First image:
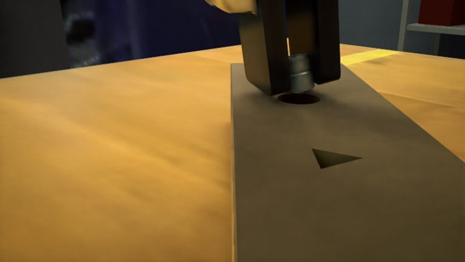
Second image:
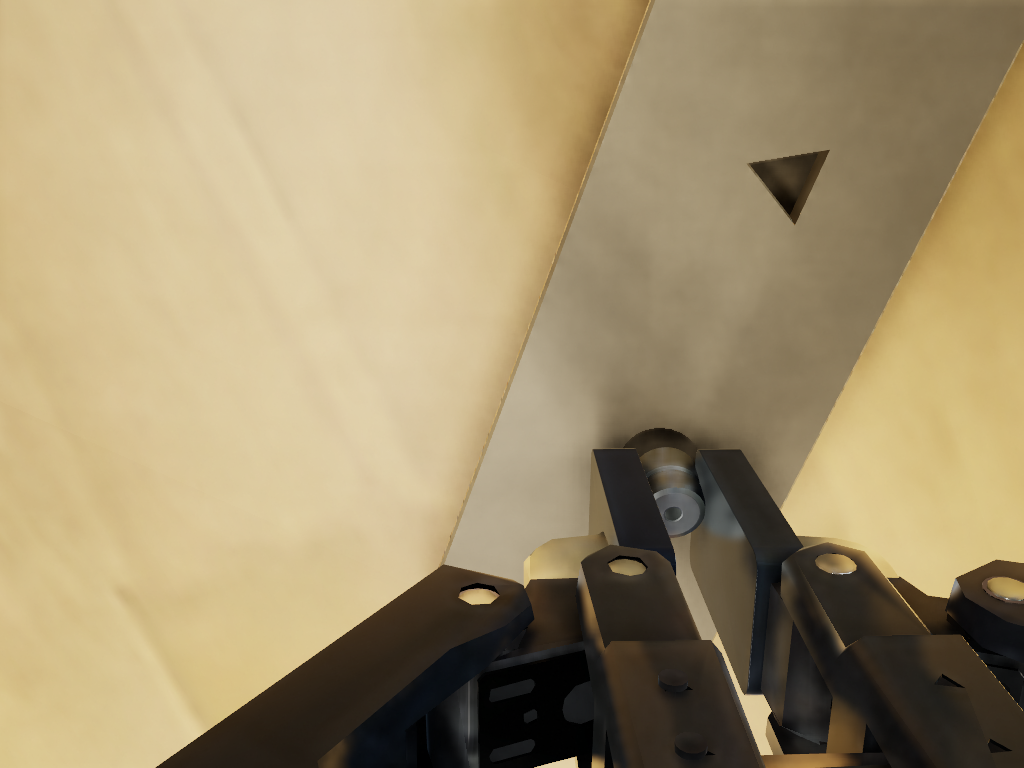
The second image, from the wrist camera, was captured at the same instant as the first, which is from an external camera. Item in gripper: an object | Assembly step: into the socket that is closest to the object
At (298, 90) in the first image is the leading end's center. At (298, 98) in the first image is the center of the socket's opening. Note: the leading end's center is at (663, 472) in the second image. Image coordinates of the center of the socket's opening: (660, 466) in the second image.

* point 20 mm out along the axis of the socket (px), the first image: (301, 35)
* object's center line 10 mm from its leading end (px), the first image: (293, 59)
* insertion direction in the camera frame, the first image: [0.00, 0.95, 0.32]
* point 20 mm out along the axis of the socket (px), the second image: (660, 525)
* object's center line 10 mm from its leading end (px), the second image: (672, 510)
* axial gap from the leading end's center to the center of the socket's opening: 2.8 mm
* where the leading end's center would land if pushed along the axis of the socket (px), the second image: (663, 464)
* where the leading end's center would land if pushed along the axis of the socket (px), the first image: (297, 98)

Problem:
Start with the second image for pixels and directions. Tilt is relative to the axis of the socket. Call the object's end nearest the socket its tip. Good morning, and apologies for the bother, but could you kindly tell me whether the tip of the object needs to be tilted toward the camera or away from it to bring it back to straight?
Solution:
Away

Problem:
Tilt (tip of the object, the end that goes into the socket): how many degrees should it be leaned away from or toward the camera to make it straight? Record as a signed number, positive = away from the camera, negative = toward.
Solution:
10°

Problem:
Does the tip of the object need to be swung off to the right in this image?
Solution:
Yes.

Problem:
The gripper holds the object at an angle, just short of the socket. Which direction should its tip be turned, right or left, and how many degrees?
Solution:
Right, 8 degrees
